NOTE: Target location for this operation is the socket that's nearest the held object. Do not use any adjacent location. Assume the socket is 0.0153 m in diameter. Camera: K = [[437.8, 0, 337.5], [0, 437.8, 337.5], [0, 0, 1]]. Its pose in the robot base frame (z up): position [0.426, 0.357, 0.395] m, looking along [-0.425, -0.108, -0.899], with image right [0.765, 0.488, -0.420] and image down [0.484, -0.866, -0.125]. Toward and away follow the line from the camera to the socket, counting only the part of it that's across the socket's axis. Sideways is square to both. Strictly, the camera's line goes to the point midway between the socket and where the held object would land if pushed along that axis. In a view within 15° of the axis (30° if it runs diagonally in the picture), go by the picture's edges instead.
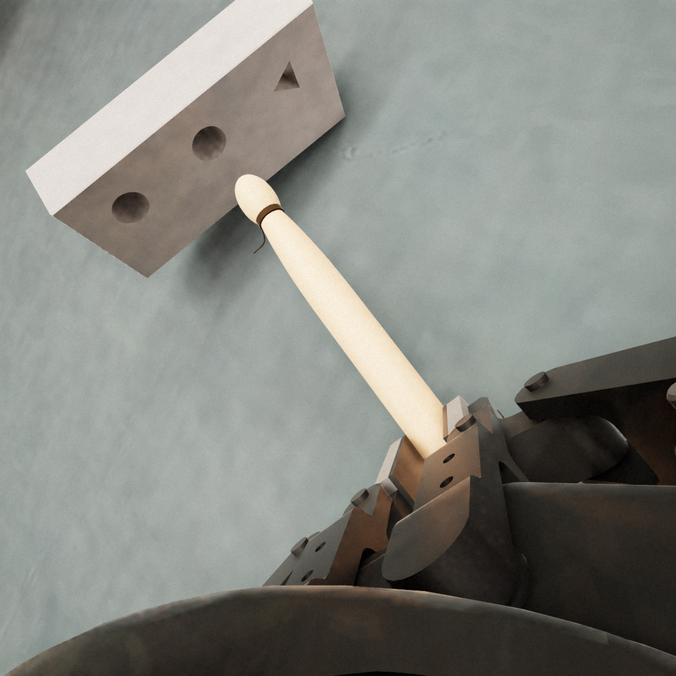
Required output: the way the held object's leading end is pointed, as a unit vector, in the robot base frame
[-0.92, 0.37, 0.14]
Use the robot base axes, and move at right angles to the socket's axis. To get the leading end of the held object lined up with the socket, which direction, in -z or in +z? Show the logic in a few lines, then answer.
Move right ≈ -0.4 mm, along [0.28, 0.94, -0.17]
Move away from the camera ≈ 2.0 mm, along [-0.05, -0.16, -0.99]
z: -0.4 × -0.17 + 2.0 × -0.99 = -1.9 mm
Answer: -z
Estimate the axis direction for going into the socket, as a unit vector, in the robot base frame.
[-0.96, 0.29, 0.00]
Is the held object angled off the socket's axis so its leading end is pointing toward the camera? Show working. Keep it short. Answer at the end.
Leading end at (241, 179)
50 mm back along its center line: (314, 275)
If it were straight, that would be at (315, 262)
The difference has a component of 11.2 px away from the camera
At about 1.45 px/mm, that's 11.2 / 1.45 = 7.7 mm
Its rear end leans asin(7.7 / 50) = 9° that way, so its leading end points toward the camera
Answer: yes
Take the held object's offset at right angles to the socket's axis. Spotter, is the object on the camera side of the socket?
Yes
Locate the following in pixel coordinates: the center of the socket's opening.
(209, 144)
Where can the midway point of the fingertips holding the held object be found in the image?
(445, 450)
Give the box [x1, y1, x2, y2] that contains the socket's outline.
[192, 126, 226, 160]
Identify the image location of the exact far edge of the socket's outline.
(219, 155)
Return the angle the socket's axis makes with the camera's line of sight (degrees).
40°
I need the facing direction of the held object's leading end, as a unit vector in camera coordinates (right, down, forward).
[-0.58, -0.78, 0.22]
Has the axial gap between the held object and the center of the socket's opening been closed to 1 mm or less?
no
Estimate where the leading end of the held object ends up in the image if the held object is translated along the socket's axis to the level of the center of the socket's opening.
(207, 140)
